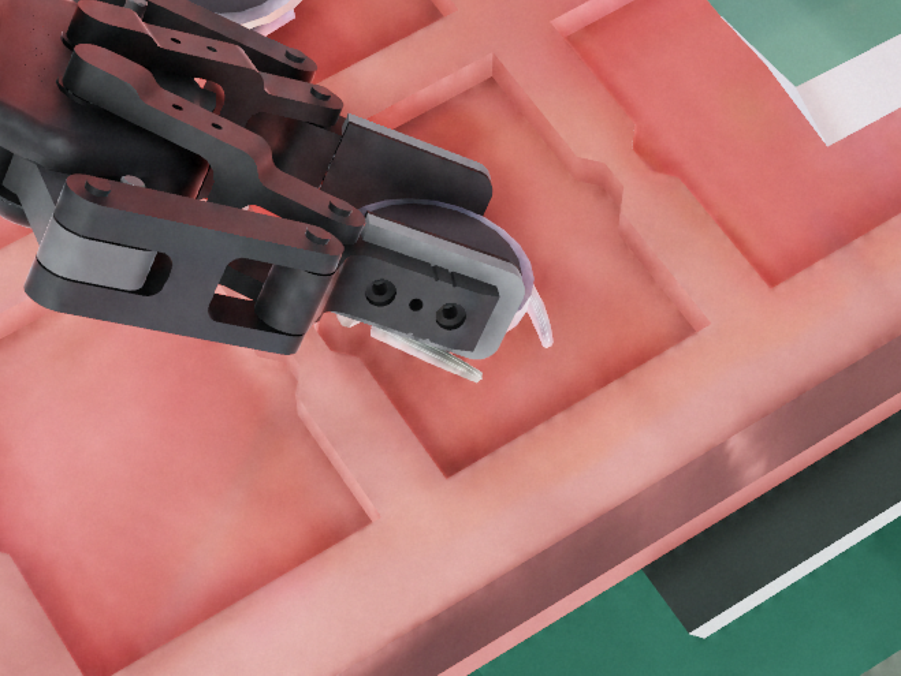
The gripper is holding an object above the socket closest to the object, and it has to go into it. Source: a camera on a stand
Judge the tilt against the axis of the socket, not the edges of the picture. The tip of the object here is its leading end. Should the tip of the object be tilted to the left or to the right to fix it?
The tip should be tilted to the right.
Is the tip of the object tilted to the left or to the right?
The tip is tilted to the left.
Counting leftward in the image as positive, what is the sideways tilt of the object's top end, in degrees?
-11.3°
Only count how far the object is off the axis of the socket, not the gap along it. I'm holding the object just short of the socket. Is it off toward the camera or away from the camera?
It's off toward the camera.
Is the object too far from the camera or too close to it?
Too close to the camera, by 17.7 mm.
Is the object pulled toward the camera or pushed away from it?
pulled
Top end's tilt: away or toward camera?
away
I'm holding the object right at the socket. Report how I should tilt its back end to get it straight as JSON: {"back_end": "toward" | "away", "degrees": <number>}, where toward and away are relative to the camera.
{"back_end": "toward", "degrees": 21.2}
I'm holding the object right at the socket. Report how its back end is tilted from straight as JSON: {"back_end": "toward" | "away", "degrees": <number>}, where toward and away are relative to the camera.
{"back_end": "away", "degrees": 21.2}
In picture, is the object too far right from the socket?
No
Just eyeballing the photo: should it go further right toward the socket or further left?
It should go further right.
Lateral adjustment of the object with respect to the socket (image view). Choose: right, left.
Right
